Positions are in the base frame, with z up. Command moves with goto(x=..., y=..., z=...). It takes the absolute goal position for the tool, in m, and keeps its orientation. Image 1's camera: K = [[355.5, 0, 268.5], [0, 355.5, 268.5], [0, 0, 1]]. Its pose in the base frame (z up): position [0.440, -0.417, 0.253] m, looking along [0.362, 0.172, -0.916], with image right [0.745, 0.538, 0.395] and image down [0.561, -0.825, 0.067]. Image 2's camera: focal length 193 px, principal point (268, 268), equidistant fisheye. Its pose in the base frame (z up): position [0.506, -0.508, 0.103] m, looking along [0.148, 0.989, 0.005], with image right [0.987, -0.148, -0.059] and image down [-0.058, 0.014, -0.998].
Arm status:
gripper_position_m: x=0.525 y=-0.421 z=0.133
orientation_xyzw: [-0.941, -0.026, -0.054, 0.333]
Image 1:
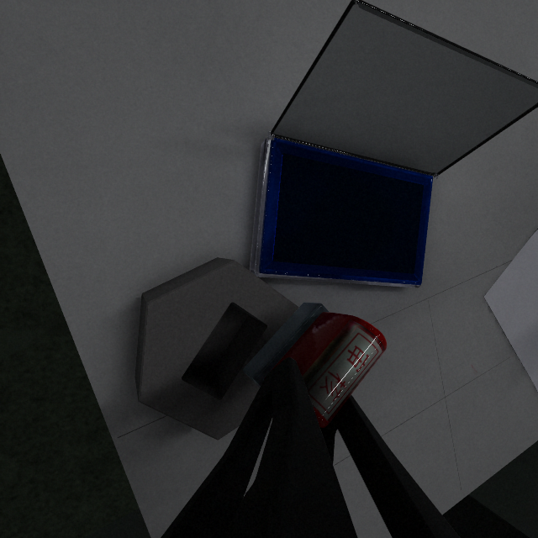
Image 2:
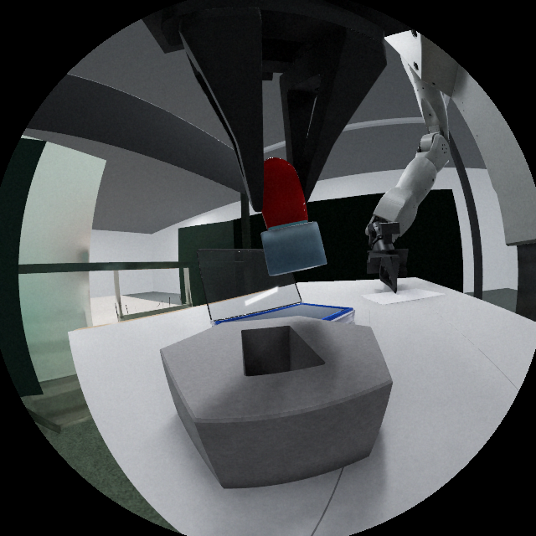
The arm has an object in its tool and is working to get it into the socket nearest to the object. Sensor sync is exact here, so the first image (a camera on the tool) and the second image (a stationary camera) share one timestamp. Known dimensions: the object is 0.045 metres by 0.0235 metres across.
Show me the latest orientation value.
[-0.941, -0.026, -0.054, 0.333]
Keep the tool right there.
goto(x=0.525, y=-0.421, z=0.133)
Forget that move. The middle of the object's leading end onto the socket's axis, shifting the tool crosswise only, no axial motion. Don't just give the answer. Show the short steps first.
Now at x=0.525 y=-0.421 z=0.133
Move by x=-0.016 y=-0.018 z=0.000
x: 0.525 - 0.016 = 0.509
y: -0.421 - 0.018 = -0.439
z: 0.133 + 0.000 = 0.133
Final answer: goto(x=0.509, y=-0.439, z=0.133)
